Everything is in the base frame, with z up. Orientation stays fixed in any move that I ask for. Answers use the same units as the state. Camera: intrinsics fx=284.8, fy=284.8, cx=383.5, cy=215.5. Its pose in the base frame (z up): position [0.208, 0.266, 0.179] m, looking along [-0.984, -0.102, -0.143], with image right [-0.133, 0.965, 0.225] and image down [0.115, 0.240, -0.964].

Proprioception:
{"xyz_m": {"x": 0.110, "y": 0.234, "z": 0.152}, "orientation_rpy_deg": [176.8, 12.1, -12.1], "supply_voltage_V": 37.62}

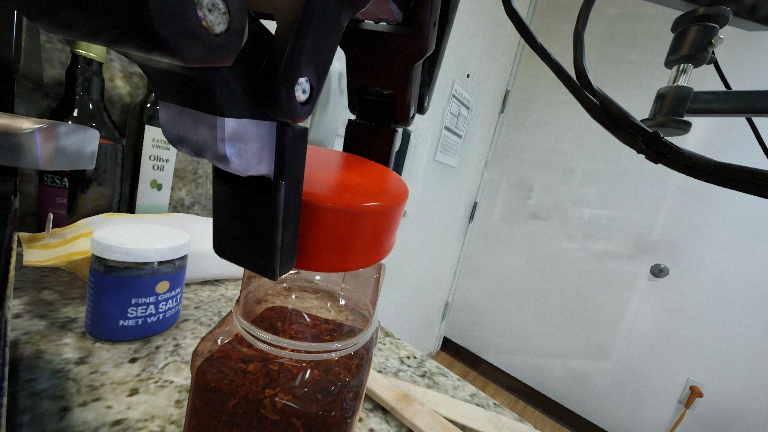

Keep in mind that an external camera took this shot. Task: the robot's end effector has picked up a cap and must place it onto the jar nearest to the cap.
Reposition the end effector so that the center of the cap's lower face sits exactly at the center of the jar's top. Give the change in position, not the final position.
{"x": -0.003, "y": 0.002, "z": -0.011}

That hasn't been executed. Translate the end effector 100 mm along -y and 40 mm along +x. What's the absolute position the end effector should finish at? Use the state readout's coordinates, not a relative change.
{"x": 0.150, "y": 0.134, "z": 0.152}

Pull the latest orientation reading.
[176.8, 12.1, -12.1]
